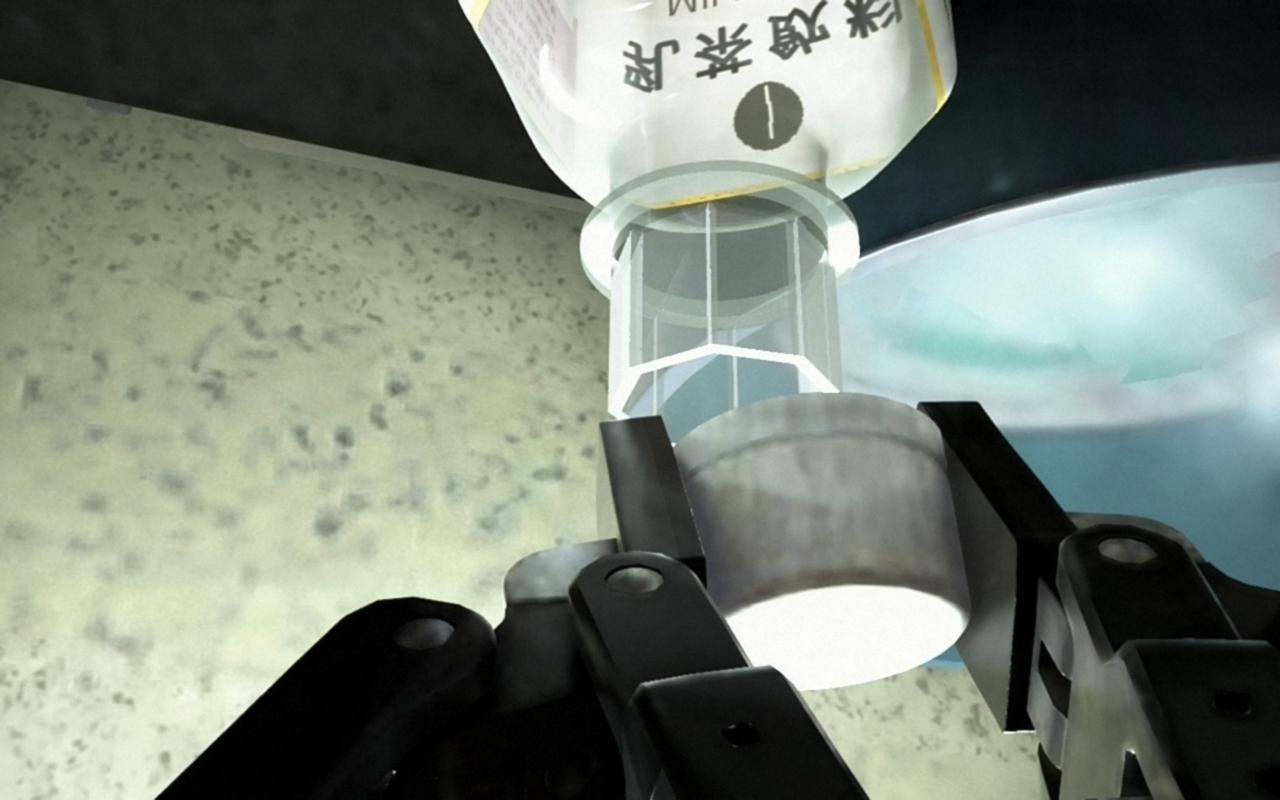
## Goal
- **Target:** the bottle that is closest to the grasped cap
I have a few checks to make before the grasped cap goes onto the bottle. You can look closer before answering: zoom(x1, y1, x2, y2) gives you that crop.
zoom(520, 120, 1200, 800)
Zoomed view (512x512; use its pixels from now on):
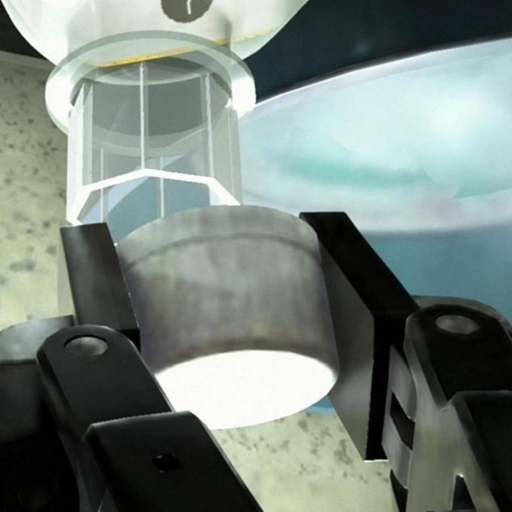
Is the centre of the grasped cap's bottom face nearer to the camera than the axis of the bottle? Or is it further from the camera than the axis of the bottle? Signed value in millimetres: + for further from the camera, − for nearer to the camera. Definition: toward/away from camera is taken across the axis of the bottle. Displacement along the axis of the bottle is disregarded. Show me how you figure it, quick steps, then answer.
Leading end at (211, 255), bottle at (154, 214)
Gap along the axis ≈ 5.6 mm
Pushed straight on, it lands at (209, 222)
Its miss has a component of 9.6 px further from the camera
Scale that way ≈ 3.13 px/mm
Offset = 9.6 / 3.13 = 3.1 mm
Answer: +3.1
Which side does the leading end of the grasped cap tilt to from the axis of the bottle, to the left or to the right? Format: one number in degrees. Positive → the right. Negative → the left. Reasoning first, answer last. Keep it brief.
Leading end at (211, 255)
20 mm back along its center line: (229, 381)
If it were straight, that would be at (217, 382)
The difference has a component of 12.0 px to the right
At about 7.13 px/mm, that's 12.0 / 7.13 = 1.7 mm
Its tail end leans asin(1.7 / 20) = 5° that way, so its leading end points to the left
Answer: -5
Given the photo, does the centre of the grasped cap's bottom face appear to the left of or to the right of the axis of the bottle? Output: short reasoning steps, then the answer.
Leading end at (211, 255), bottle at (154, 214)
Gap along the axis ≈ 5.6 mm
Pushed straight on, it lands at (209, 222)
Its miss has a component of 55.3 px to the right
Scale that way ≈ 6.62 px/mm
Offset = 55.3 / 6.62 = 8.4 mm
Answer: right
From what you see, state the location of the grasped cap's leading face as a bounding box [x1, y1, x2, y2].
[105, 203, 317, 300]
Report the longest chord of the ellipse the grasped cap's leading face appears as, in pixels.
213 px
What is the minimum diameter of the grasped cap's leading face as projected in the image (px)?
93 px
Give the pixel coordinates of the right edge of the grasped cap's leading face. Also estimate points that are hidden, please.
(318, 243)
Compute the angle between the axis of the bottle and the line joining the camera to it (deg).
61 degrees
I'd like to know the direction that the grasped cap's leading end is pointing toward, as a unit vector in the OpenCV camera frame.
[-0.08, -0.87, 0.49]
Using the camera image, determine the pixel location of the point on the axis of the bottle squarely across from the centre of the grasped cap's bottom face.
(154, 248)
